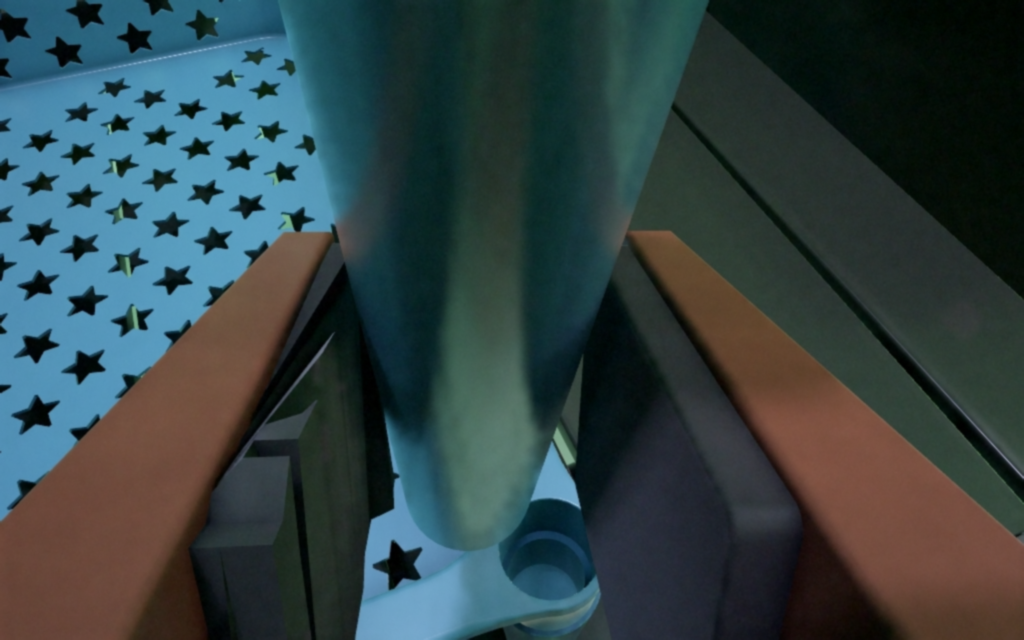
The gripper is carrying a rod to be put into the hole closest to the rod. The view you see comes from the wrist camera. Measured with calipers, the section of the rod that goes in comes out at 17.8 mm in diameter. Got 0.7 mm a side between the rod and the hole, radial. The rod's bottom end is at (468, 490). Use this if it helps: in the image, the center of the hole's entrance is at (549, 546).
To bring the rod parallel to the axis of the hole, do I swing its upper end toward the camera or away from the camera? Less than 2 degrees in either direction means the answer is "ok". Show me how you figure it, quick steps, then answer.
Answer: Bottom at (468, 490)
50 mm back along its center line: (477, 301)
If it were straight, that would be at (441, 252)
The difference has a component of 45.9 px toward the camera
At about 9.08 px/mm, that's 45.9 / 9.08 = 5.1 mm
Its upper end leans asin(5.1 / 50) = 6° that way, so its bottom points away from the camera
So: Away

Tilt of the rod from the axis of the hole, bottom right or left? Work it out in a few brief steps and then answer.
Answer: Bottom at (468, 490)
50 mm back along its center line: (477, 301)
If it were straight, that would be at (441, 252)
The difference has a component of 39.2 px right
At about 11.83 px/mm, that's 39.2 / 11.83 = 3.3 mm
Its upper end leans asin(3.3 / 50) = 4° that way, so its bottom points left
So: Left

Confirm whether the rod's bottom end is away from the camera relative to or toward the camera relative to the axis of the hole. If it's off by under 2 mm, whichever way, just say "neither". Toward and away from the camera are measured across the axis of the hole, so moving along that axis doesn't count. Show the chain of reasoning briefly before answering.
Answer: Bottom at (468, 490), hole at (549, 546)
Gap along the axis ≈ 39.1 mm
Pushed straight in, it lands at (478, 576)
Its miss has a component of 31.2 px toward the camera
Scale that way ≈ 5.34 px/mm
Offset = 31.2 / 5.34 = 5.8 mm
So: Toward
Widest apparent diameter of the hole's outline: 104 px
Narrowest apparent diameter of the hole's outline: 99 px
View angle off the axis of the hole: 20 degrees
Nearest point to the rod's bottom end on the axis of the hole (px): (561, 454)
